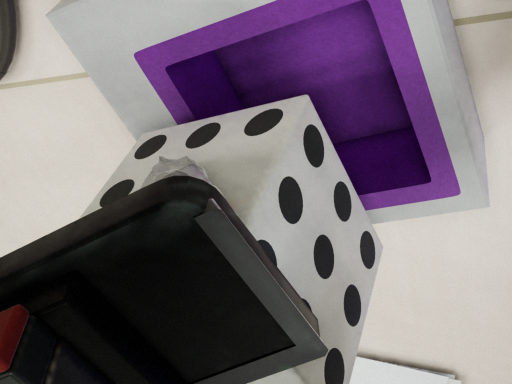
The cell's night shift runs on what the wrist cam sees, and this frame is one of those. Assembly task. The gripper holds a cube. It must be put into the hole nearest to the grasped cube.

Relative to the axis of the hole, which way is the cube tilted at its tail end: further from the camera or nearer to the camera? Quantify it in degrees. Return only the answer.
further, 3°
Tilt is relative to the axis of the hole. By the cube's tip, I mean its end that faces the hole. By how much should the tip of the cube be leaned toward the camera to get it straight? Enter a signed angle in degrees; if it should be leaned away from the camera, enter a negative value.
-3°
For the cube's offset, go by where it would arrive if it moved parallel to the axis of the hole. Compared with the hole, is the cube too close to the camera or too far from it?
Too far
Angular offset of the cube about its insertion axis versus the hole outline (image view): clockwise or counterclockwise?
counterclockwise
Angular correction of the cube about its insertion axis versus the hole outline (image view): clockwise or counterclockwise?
clockwise
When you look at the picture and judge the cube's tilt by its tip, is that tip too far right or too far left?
The tip is too far right.
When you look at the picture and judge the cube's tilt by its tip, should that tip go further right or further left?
The tip should go further left.
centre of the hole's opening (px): (300, 125)
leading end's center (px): (263, 189)
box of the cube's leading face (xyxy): [142, 91, 385, 256]
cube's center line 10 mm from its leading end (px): (251, 212)
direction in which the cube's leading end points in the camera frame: [0.33, -0.68, 0.65]
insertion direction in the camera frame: [0.23, -0.68, 0.69]
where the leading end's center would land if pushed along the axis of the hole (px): (272, 162)
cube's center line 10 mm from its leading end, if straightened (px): (255, 212)
